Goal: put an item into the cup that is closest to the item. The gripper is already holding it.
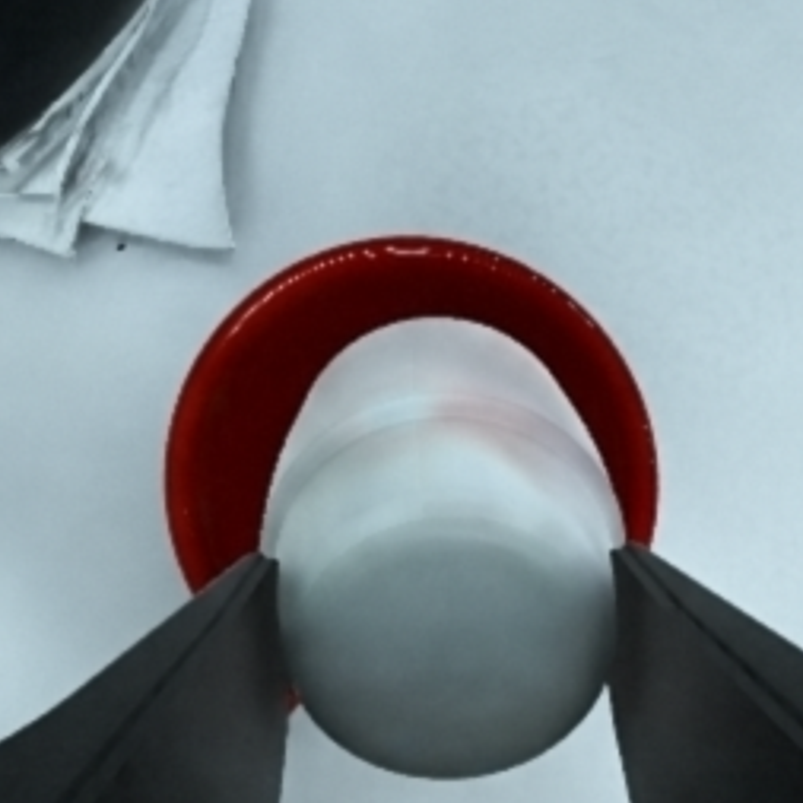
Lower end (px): (435, 455)
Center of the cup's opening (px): (411, 474)
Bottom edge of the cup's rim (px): (410, 706)
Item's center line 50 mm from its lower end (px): (446, 609)
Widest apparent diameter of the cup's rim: 453 px
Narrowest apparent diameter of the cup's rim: 443 px
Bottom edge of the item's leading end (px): (432, 580)
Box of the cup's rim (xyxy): [189, 257, 638, 704]
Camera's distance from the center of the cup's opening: 15.5 cm
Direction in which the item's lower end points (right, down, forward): [-0.09, -0.25, 0.96]
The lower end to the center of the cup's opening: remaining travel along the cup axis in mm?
Can't tell exactly when looking along the axis: about 3 to 19 mm. A look from the side would help.
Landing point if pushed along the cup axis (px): (435, 467)
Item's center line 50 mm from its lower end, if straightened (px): (436, 394)
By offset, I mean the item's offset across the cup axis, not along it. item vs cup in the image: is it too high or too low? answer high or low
high
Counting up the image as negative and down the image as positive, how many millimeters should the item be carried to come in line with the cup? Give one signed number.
+1 mm
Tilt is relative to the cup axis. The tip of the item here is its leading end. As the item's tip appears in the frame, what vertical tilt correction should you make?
Tip tilted down
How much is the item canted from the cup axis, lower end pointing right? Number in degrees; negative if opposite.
-1
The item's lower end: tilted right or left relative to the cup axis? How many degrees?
Left, 1°
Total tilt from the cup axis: 27°
